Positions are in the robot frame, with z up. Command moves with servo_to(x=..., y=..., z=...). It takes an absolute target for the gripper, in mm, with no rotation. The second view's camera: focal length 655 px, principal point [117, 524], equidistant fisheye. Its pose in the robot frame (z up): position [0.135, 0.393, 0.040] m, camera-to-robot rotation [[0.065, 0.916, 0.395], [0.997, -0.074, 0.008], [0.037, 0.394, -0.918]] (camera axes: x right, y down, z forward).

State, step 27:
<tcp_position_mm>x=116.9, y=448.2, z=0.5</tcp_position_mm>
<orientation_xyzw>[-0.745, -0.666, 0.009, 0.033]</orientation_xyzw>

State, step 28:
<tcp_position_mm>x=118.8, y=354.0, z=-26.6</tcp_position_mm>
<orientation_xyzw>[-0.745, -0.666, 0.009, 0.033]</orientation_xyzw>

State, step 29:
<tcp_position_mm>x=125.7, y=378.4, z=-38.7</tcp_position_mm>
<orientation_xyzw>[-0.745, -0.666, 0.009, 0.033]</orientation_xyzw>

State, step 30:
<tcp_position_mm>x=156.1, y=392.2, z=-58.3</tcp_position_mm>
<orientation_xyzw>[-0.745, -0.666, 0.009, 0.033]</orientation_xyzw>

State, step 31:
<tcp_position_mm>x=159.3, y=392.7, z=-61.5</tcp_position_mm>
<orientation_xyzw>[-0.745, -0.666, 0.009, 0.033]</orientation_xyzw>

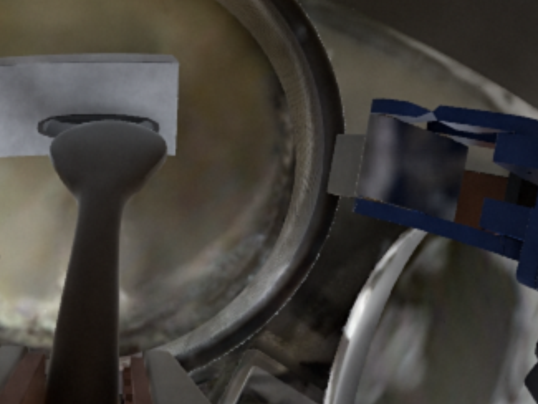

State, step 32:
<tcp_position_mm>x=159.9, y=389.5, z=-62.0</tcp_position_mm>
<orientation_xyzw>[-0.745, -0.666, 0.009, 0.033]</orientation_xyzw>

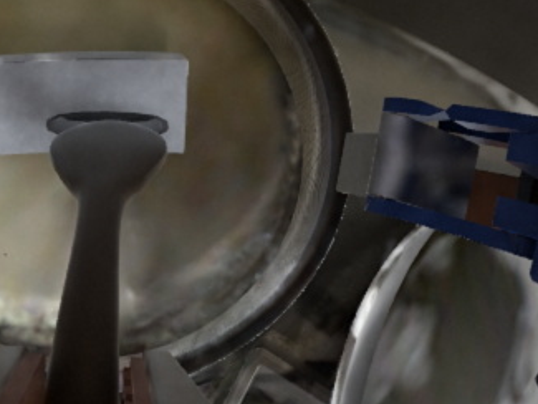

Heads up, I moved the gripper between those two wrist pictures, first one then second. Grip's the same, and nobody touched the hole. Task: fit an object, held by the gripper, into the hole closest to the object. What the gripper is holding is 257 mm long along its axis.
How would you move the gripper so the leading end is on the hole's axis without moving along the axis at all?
servo_to(x=159.7, y=388.0, z=-62.0)
